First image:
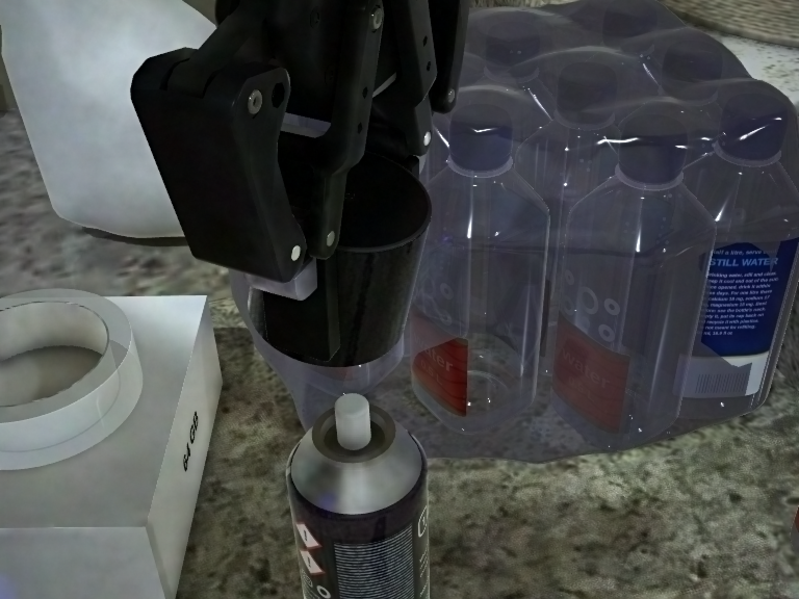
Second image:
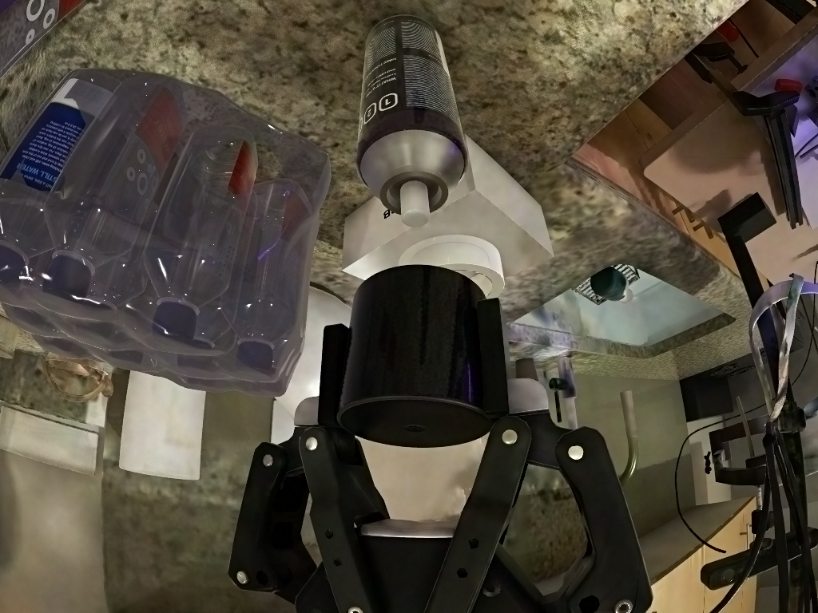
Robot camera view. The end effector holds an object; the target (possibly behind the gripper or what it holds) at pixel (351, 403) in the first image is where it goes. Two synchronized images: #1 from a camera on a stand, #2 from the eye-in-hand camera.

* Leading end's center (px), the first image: [327, 309]
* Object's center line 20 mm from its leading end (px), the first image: [335, 263]
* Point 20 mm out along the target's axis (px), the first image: [348, 359]
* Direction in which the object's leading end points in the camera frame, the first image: [-0.18, 0.73, 0.66]
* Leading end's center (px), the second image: [420, 309]
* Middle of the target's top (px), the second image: [415, 220]
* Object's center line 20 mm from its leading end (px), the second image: [418, 354]
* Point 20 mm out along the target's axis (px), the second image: [417, 261]
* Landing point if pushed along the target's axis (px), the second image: [416, 231]
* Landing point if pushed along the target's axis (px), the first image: [334, 392]
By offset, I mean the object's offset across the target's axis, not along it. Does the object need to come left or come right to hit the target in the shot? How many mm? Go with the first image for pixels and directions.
Right, 6 mm
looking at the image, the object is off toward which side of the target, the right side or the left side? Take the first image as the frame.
the left side
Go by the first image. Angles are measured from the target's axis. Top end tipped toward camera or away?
toward
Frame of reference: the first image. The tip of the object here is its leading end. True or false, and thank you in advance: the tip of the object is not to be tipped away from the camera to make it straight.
True
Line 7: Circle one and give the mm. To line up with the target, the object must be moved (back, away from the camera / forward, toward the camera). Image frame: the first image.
Forward, toward the camera, 6 mm
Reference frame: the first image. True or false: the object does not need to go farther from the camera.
True
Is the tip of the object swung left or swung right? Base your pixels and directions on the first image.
It's swung left.
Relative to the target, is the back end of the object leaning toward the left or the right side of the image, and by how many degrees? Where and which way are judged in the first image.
Toward the right side, 11 degrees
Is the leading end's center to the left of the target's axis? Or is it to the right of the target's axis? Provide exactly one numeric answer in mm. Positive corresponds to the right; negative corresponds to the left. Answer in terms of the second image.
0
